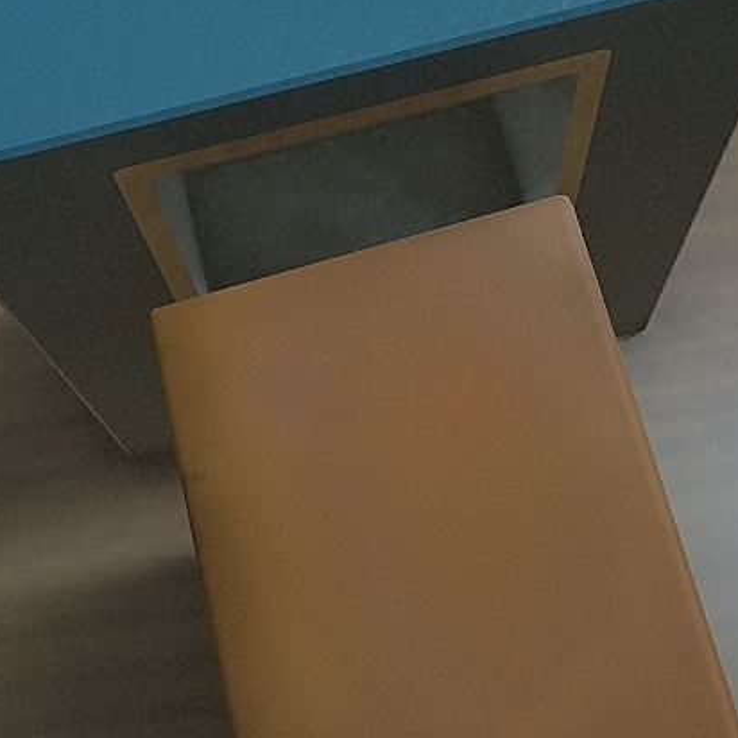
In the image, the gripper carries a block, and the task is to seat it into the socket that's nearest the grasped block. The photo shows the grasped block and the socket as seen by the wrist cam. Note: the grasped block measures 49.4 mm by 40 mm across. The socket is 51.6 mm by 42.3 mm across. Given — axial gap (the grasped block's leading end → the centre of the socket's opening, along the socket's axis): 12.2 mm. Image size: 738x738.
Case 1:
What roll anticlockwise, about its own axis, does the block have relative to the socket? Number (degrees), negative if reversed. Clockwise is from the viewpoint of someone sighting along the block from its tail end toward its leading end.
6.2
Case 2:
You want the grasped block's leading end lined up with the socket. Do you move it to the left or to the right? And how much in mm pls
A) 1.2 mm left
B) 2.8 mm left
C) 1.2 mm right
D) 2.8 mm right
C
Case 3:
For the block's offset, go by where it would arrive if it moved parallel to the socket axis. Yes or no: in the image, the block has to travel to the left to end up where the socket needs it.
No
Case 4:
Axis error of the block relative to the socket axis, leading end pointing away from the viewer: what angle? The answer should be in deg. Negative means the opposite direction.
-0.2
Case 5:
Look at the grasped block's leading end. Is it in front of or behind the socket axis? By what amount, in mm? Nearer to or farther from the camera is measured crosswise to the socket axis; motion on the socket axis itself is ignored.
in front, 2.7 mm
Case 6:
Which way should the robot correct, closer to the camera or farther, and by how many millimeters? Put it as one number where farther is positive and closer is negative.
+2.7 mm
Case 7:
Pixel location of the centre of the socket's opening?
(373, 224)
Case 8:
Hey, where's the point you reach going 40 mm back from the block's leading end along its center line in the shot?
(489, 708)
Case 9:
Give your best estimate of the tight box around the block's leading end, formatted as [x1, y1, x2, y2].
[144, 187, 575, 420]
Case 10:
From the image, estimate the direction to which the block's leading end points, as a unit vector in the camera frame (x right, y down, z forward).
[-0.22, -0.90, 0.38]
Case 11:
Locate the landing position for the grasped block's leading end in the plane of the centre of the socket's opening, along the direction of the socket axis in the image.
(359, 218)
